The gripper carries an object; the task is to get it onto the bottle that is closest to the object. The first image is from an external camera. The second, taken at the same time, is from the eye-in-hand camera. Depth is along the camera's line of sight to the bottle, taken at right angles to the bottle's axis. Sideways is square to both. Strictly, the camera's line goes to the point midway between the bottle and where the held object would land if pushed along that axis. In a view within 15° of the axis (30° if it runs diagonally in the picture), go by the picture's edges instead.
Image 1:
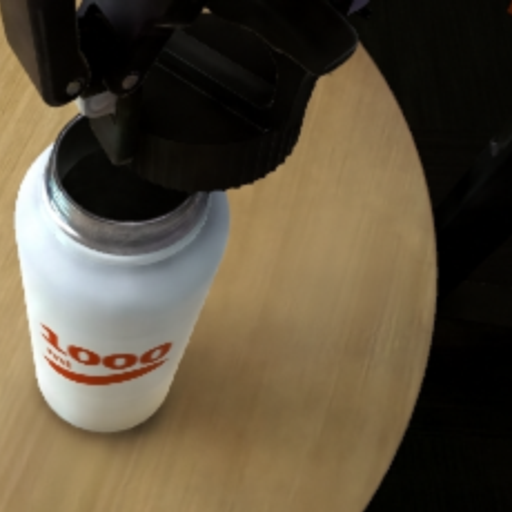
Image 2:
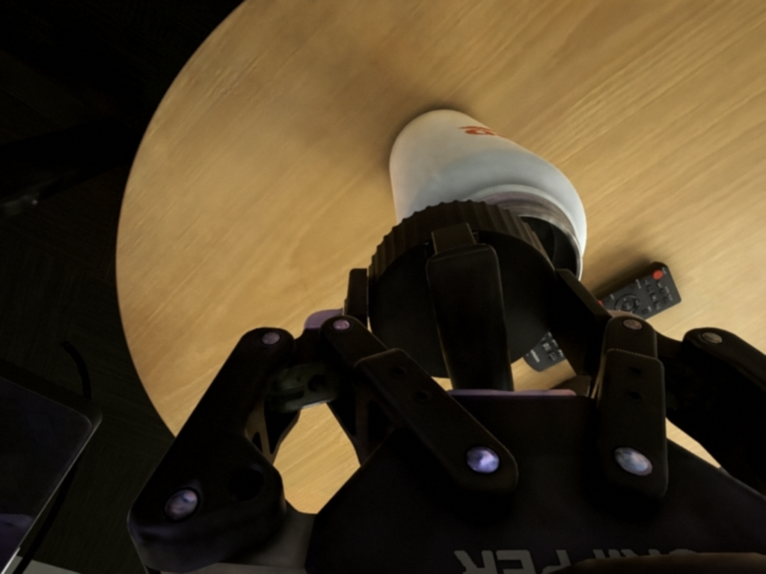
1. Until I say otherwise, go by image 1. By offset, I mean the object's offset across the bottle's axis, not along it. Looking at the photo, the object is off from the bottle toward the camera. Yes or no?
No
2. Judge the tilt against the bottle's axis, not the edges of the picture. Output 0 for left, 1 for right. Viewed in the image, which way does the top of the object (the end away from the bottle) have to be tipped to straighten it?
1
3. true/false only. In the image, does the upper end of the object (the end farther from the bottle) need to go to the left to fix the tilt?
false
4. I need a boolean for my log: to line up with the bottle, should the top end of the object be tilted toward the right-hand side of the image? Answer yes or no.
yes
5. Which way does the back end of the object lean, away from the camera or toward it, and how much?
Away from the camera, 7 degrees.
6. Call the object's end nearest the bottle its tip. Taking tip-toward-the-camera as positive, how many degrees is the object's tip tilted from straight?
7 degrees
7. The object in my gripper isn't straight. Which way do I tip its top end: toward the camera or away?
Toward the camera.
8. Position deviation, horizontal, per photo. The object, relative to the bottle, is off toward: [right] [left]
Right
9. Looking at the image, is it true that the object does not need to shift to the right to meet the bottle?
Yes
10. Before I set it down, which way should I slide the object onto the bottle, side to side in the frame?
Left
